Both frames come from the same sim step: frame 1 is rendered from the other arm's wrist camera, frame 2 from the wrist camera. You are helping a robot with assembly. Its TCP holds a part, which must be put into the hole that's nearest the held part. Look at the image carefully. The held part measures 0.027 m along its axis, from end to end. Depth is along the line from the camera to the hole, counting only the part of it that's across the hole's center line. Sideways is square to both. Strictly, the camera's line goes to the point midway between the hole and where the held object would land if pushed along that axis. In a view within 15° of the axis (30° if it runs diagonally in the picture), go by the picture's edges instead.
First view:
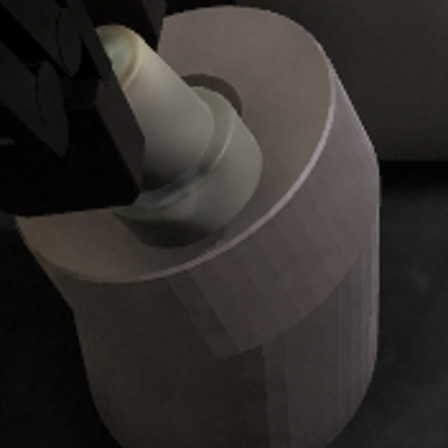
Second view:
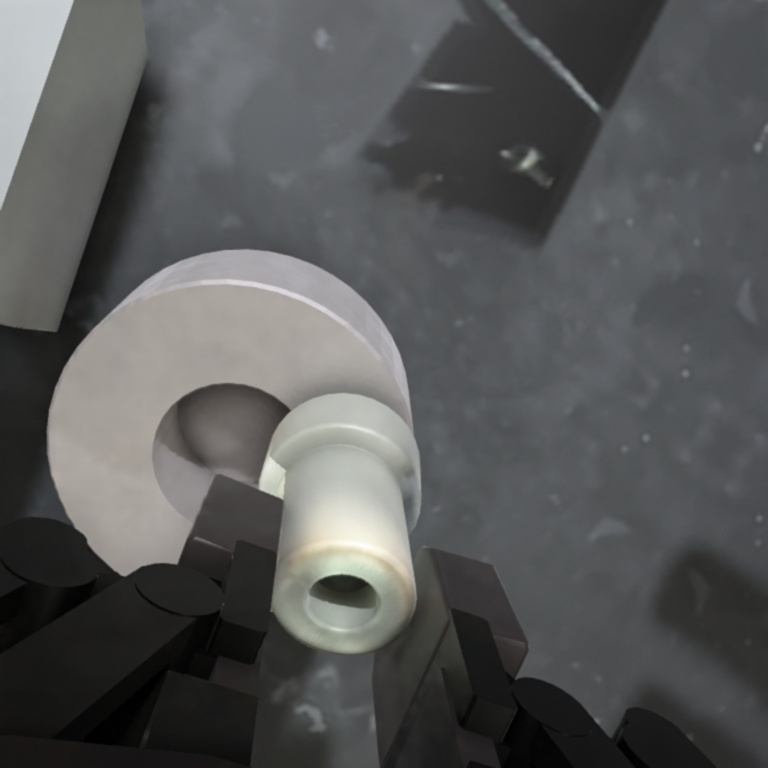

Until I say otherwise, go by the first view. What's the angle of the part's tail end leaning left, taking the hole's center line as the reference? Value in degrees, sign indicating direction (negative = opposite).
3
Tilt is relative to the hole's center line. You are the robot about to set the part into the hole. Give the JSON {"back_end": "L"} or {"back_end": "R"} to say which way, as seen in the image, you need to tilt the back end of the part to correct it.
{"back_end": "R"}
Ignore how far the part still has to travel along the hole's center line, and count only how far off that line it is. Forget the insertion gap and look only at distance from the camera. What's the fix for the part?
Move it away from the camera.
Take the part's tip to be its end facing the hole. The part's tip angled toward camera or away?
toward
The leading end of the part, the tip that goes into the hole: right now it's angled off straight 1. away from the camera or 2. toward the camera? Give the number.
2
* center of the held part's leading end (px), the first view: [193, 186]
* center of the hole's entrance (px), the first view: [168, 132]
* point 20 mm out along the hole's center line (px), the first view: [110, 36]
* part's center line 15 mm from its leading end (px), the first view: [141, 114]
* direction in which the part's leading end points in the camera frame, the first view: [0.40, 0.73, 0.55]
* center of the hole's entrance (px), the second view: [231, 460]
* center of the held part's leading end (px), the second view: [343, 463]
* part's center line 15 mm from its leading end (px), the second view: [336, 525]
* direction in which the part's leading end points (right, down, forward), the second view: [0.02, -0.39, 0.92]
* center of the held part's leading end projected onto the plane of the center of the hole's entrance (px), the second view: [344, 454]
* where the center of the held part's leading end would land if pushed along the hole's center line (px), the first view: [201, 201]
